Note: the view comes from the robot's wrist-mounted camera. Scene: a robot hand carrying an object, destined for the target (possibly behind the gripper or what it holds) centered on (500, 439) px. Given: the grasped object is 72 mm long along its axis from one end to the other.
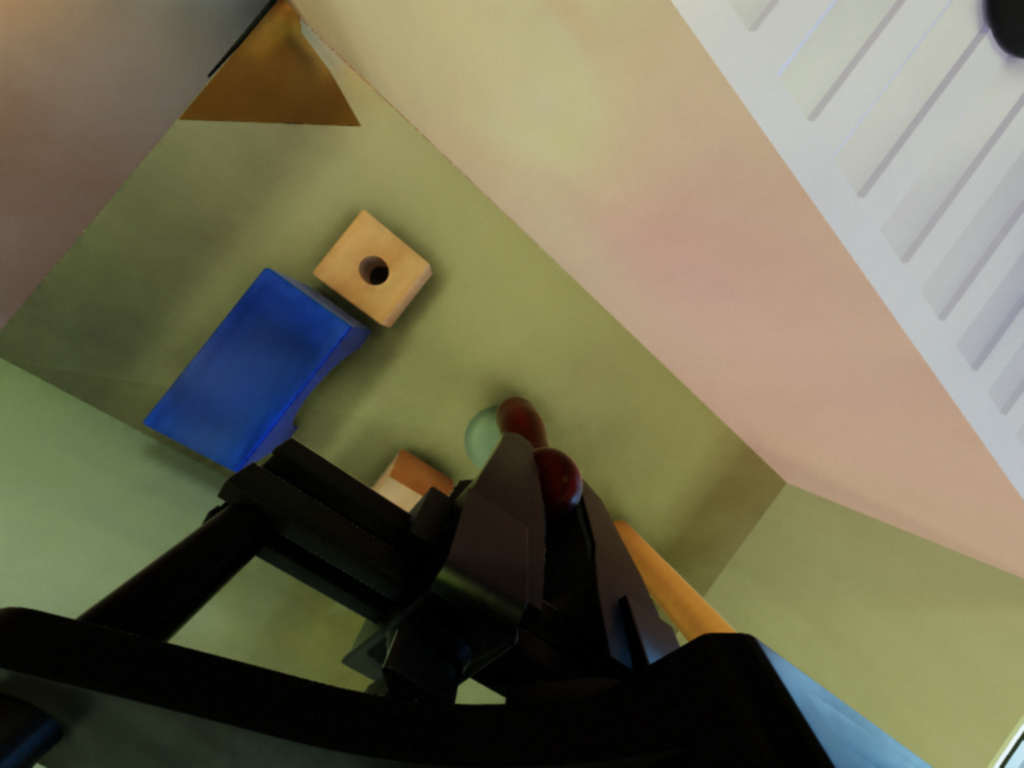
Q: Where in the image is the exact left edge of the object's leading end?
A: (496, 413)
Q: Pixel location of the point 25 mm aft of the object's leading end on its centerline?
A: (523, 431)
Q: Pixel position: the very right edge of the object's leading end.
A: (532, 412)
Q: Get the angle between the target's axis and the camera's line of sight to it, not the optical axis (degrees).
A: 20 deg
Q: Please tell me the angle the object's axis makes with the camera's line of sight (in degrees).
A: 19 deg
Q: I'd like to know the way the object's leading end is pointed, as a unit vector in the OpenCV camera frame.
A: [-0.14, -0.20, 0.97]
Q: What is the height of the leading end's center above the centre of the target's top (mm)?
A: 3.3 mm
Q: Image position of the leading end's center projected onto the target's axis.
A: (501, 441)
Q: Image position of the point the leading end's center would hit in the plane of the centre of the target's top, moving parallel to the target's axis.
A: (512, 411)
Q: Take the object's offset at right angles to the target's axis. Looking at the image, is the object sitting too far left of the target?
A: No
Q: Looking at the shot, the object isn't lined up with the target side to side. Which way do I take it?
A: Left
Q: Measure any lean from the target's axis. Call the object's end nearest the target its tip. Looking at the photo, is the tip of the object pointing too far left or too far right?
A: It's pointing too far right.
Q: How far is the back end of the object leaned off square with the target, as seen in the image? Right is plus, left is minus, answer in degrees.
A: -4°
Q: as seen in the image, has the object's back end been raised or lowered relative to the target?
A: it's been lowered.
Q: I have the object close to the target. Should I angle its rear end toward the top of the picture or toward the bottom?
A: Top
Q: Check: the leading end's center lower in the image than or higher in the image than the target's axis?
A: Higher
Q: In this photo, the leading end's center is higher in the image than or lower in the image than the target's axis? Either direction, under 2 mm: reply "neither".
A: Higher
